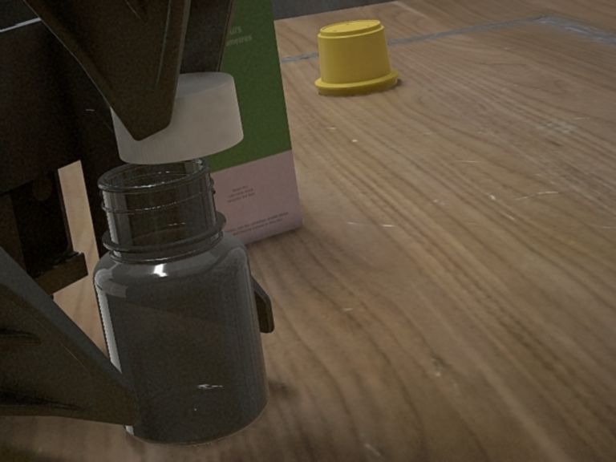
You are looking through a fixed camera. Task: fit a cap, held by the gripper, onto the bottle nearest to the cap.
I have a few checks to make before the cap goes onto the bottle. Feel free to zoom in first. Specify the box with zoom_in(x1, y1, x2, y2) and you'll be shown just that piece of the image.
zoom_in(40, 0, 370, 330)
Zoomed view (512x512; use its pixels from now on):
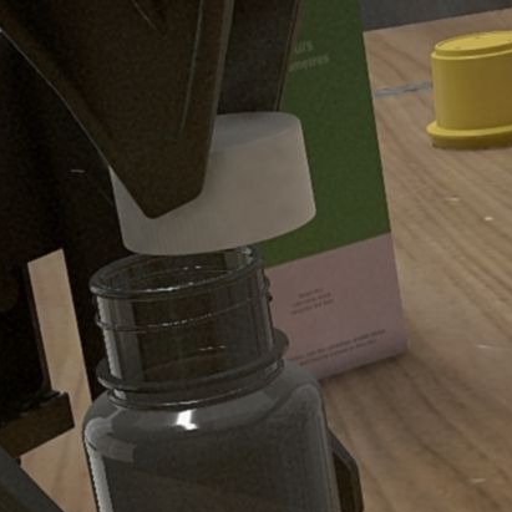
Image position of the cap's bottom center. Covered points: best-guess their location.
(220, 227)
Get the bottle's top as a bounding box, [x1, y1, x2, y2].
[87, 240, 263, 292]
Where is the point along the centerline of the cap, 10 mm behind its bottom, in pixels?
(211, 177)
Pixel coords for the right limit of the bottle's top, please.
(264, 250)
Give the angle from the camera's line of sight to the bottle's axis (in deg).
76 deg
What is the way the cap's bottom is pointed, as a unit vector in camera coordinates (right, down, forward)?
[0.15, 0.94, 0.30]
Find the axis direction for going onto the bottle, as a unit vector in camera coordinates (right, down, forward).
[0.13, 0.94, 0.31]
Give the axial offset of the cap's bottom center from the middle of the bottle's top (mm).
3 mm
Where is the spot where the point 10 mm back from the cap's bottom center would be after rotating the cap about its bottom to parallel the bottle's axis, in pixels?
(211, 177)
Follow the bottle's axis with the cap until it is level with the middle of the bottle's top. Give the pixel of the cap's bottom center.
(223, 243)
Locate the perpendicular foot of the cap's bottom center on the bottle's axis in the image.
(173, 248)
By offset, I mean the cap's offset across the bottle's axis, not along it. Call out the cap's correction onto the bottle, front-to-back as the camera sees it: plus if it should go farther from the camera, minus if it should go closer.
-11 mm
